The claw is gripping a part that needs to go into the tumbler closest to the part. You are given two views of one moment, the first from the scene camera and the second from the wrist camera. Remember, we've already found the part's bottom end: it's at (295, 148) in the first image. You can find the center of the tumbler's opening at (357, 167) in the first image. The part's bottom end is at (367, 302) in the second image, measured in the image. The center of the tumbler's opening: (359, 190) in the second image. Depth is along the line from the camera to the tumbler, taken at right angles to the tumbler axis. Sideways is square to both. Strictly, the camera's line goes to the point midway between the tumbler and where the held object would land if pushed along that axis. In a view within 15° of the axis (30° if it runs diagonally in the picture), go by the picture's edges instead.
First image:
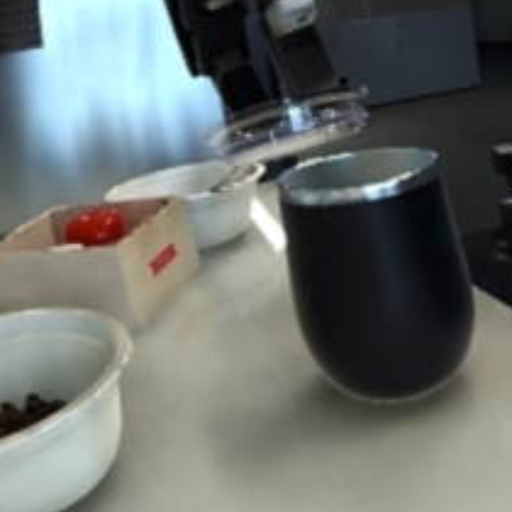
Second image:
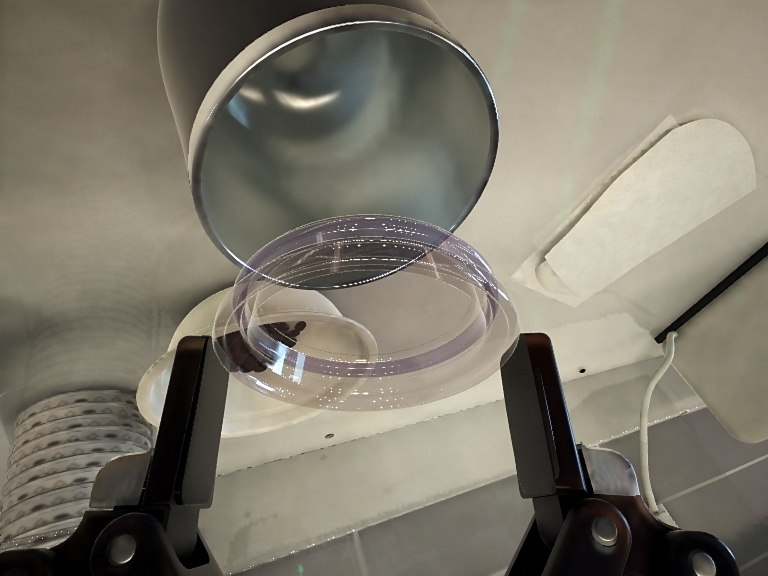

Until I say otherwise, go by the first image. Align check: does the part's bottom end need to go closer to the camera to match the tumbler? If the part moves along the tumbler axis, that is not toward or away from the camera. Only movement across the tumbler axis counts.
No

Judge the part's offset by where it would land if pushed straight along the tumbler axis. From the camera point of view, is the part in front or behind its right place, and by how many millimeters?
In front, 9.3 mm

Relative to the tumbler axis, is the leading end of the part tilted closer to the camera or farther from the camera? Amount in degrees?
Closer, 14°

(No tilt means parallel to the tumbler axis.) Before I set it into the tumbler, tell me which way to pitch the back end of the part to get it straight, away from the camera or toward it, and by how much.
Toward the camera by 14°

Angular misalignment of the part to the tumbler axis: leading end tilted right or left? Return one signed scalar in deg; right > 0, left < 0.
7

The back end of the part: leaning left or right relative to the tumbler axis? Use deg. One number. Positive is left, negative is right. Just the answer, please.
7

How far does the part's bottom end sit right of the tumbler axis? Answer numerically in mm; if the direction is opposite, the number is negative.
-26.8

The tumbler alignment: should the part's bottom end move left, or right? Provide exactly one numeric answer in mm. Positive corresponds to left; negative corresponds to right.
-26.8
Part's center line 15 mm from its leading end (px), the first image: (286, 115)
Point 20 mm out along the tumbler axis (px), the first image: (350, 124)
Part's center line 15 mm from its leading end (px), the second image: (368, 348)
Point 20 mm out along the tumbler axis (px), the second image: (385, 244)
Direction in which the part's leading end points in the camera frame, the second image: [-0.05, -0.80, 0.60]
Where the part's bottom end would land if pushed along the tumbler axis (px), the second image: (352, 265)
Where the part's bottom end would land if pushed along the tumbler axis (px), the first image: (301, 180)

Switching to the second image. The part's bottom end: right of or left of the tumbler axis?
Left

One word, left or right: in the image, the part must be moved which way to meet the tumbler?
right
